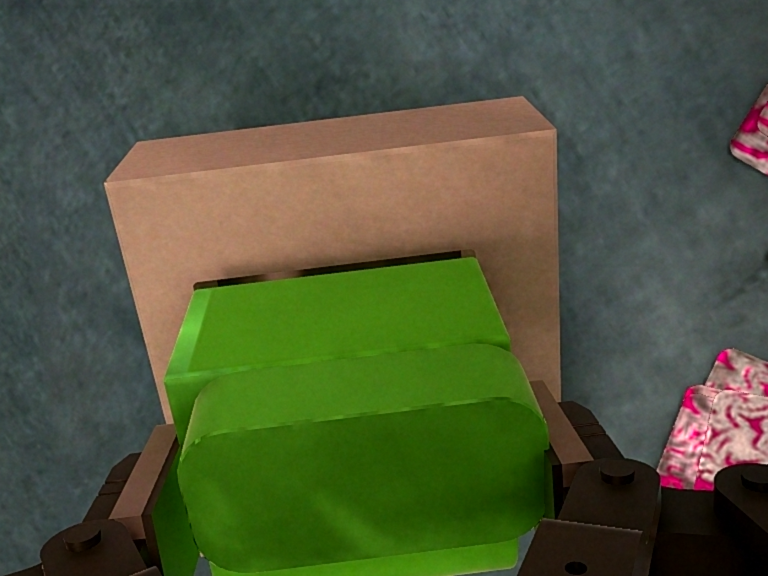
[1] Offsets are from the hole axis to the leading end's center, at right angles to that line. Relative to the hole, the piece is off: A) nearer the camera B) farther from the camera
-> A
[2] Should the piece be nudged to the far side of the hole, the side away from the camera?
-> Yes
